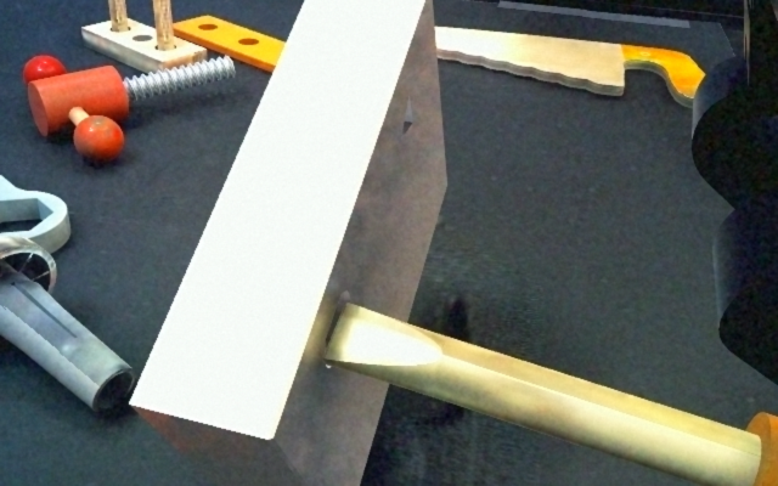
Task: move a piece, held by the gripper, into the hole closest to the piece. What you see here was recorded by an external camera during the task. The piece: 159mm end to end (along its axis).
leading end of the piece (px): x=334, y=332
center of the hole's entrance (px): x=338, y=329
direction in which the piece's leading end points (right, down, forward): [-0.94, -0.29, 0.17]
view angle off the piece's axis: 79°
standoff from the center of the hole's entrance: 1 mm
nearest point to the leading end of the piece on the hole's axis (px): x=343, y=330
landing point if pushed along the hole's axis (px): x=329, y=331
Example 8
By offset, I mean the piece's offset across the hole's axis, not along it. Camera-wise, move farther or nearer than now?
Farther
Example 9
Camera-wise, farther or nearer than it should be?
Nearer
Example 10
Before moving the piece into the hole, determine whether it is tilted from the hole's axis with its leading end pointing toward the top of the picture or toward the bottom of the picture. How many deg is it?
5° up
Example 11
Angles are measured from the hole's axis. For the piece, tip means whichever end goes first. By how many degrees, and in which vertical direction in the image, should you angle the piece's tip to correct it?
5° down
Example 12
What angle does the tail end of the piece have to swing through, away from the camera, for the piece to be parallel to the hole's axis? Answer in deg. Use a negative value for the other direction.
-4
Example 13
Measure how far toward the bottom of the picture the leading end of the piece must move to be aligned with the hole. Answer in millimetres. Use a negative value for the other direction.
-1
